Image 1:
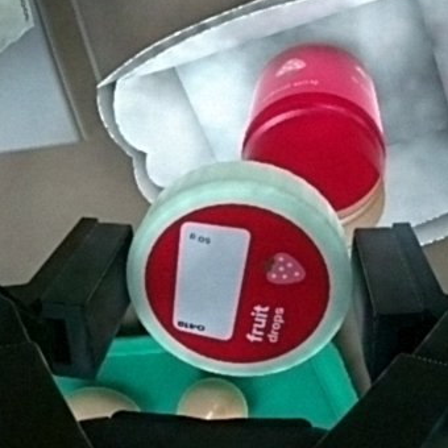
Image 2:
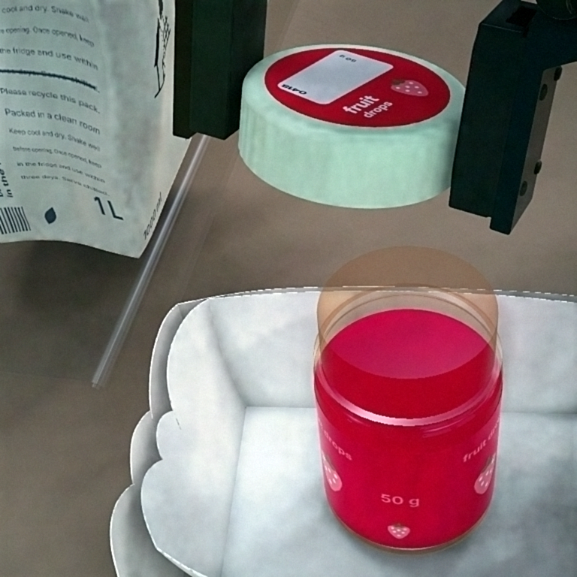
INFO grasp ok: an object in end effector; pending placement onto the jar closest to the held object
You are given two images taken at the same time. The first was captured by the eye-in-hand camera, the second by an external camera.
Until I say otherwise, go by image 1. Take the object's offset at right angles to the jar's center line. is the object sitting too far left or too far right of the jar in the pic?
too far left
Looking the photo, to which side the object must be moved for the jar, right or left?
Right
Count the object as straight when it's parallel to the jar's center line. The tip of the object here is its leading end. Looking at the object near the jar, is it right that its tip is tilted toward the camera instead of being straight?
No
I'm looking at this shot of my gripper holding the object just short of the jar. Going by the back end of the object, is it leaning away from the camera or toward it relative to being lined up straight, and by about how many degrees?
Toward the camera, 14.5°
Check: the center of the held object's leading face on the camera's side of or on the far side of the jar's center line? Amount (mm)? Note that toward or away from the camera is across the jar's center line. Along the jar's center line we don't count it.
Camera's side, 7.3 mm
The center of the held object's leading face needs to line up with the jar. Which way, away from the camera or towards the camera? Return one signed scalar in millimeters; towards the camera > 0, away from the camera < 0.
-7.3
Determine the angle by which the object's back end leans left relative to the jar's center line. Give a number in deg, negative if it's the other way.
-1.2
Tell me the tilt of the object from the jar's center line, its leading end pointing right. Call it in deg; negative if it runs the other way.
-1.2
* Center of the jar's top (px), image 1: (312, 201)
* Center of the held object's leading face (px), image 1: (242, 258)
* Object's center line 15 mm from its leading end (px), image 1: (238, 284)
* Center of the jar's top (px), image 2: (406, 308)
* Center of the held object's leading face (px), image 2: (350, 152)
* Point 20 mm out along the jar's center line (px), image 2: (406, 253)
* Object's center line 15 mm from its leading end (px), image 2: (356, 96)
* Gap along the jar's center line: 40.6 mm
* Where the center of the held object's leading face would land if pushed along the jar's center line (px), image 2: (355, 268)
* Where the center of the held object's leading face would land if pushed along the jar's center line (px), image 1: (255, 177)
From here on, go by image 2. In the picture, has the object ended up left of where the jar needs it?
Yes
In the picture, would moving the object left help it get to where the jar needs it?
No
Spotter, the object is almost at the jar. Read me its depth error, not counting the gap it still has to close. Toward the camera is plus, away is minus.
-15.2 mm
